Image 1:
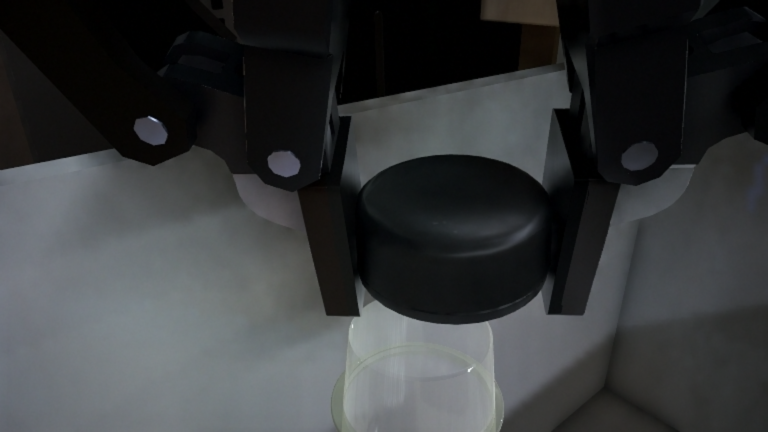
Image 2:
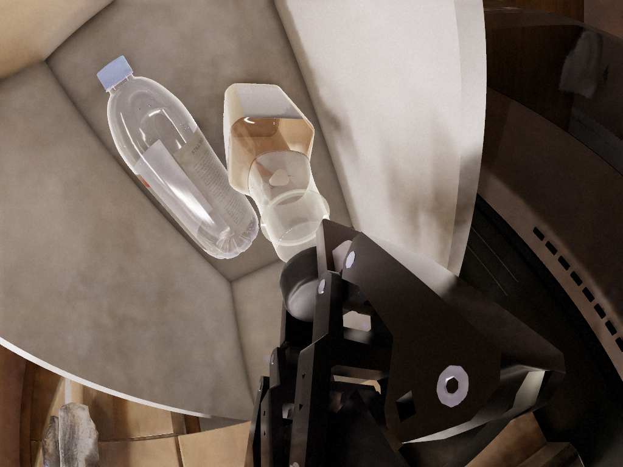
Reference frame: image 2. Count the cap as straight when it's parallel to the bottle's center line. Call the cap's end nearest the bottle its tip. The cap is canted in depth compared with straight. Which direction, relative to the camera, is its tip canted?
Away from the camera

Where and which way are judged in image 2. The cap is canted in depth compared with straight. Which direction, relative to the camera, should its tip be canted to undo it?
Toward the camera

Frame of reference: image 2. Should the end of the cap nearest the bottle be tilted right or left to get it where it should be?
left

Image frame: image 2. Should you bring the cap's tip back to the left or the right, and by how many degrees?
The left, 4°

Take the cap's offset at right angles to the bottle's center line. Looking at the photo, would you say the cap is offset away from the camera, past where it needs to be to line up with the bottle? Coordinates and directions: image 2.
Yes

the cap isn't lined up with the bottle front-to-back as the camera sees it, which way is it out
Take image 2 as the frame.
back, away from the camera

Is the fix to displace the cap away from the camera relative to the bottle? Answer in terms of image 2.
No
